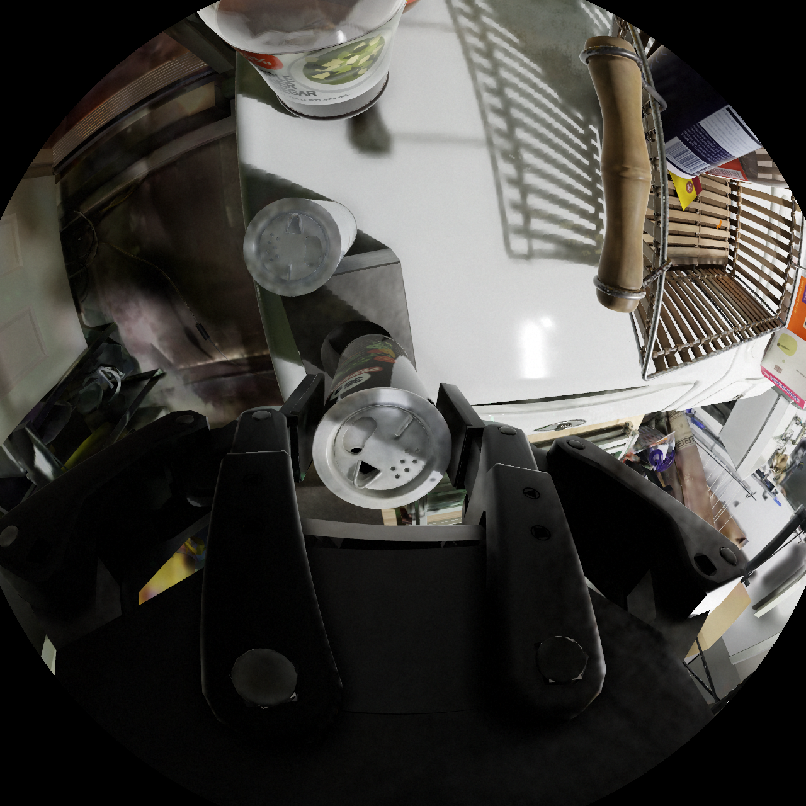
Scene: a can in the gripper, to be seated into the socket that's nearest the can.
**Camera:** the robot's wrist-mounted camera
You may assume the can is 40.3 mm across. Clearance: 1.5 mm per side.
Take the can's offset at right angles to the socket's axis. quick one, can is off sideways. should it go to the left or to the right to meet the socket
to the left
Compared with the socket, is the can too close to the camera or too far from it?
Too far
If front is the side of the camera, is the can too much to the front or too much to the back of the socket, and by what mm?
Too much to the back, 5.8 mm.
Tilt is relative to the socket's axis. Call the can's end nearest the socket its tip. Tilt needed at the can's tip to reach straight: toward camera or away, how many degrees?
Toward, 14°
